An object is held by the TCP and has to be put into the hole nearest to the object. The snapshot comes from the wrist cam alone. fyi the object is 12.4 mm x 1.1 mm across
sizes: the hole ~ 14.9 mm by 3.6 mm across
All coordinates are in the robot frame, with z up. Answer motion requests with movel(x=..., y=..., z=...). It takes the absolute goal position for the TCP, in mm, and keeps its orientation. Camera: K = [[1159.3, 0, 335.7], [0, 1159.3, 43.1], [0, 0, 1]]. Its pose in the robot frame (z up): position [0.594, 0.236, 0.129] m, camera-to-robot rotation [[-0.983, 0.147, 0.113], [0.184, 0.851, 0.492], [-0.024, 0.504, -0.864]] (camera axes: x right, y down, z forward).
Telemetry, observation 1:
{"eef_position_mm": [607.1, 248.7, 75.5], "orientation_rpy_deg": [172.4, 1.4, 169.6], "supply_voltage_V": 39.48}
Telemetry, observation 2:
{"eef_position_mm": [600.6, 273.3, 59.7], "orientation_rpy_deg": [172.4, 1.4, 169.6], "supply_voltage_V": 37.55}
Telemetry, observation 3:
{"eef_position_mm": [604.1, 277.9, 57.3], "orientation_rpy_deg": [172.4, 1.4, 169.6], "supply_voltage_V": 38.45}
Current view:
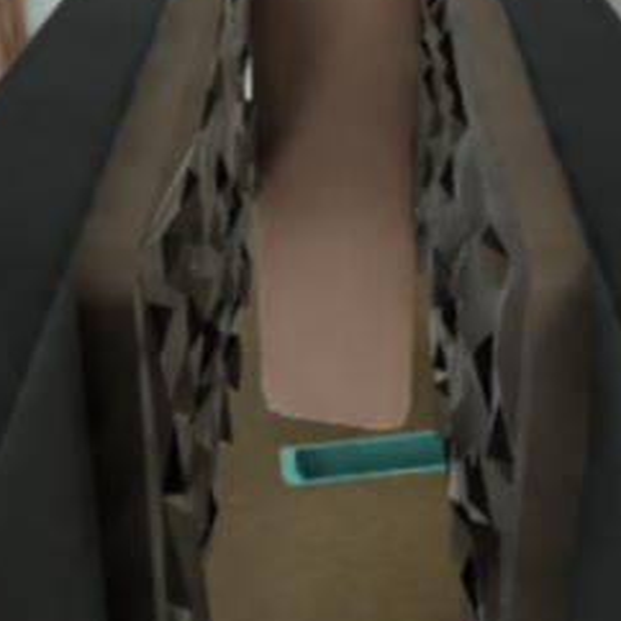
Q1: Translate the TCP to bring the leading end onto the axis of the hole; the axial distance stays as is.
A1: movel(x=602.6, y=277.9, z=52.4)
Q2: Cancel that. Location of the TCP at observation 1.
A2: [607.1, 248.7, 75.5]
